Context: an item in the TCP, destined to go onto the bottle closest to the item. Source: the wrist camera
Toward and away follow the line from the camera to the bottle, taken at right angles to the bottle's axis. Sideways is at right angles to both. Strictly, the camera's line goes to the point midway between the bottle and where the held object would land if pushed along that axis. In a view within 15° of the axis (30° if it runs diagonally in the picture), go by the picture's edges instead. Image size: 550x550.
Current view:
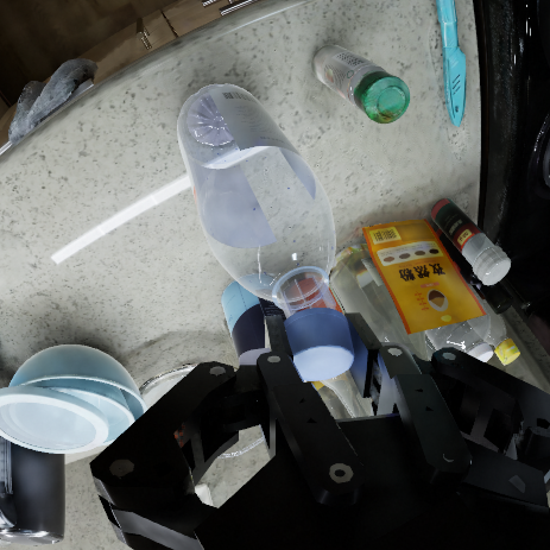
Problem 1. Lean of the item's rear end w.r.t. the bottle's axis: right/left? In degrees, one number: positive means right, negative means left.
-12.4
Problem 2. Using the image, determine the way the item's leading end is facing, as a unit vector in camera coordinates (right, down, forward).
[-0.05, -0.76, 0.65]
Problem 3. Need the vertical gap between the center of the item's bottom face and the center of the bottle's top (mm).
13.7 mm
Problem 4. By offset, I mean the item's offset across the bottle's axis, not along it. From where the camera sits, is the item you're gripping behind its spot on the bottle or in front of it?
In front
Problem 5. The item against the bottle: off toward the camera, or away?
toward the camera
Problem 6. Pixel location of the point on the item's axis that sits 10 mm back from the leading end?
(317, 347)
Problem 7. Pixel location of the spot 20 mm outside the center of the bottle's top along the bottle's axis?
(328, 348)
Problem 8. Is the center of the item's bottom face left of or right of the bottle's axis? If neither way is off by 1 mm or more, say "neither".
left
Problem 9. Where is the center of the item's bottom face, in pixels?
(314, 328)
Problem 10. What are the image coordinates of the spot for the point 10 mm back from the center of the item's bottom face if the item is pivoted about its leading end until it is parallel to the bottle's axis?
(322, 346)
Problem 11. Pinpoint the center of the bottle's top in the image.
(313, 314)
